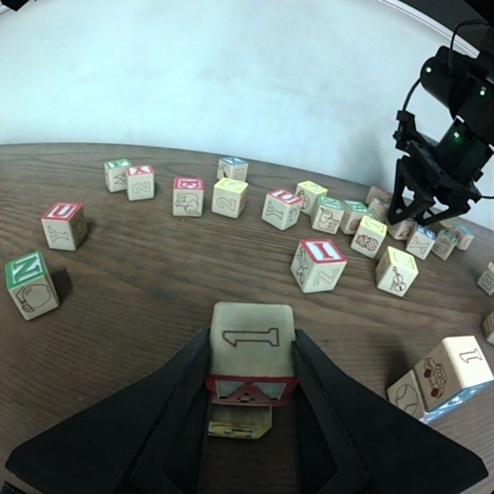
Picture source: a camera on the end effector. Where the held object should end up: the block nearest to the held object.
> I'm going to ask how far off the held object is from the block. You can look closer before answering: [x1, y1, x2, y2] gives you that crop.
[140, 320, 290, 470]
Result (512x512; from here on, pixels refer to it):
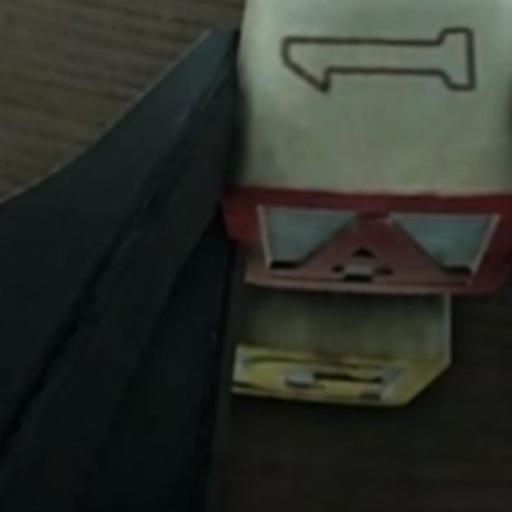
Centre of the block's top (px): (335, 242)
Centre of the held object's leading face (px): (373, 182)
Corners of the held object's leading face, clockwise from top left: (269, 77), (482, 86), (492, 295), (245, 285)
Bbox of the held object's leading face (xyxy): [245, 77, 492, 295]
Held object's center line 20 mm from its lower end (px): (381, 106)
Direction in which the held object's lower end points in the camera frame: [-0.04, 0.80, 0.60]
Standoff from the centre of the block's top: 4.1 mm
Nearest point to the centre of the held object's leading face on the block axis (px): (339, 230)
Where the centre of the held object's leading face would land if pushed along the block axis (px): (367, 195)
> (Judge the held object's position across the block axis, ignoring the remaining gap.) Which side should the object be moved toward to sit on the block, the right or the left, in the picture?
left
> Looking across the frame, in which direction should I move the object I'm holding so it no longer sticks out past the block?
To the left.
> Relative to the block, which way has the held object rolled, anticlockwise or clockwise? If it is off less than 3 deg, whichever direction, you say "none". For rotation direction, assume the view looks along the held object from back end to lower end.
none
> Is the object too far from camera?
Yes
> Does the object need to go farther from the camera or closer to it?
Closer to the camera, by 8.0 mm.
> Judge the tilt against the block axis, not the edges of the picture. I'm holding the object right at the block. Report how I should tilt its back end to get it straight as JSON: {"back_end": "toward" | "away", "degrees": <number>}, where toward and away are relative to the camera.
{"back_end": "away", "degrees": 3}
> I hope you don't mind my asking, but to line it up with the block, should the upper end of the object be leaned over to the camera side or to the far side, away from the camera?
Far side
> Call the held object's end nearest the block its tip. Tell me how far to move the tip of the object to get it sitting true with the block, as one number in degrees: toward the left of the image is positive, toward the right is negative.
7°
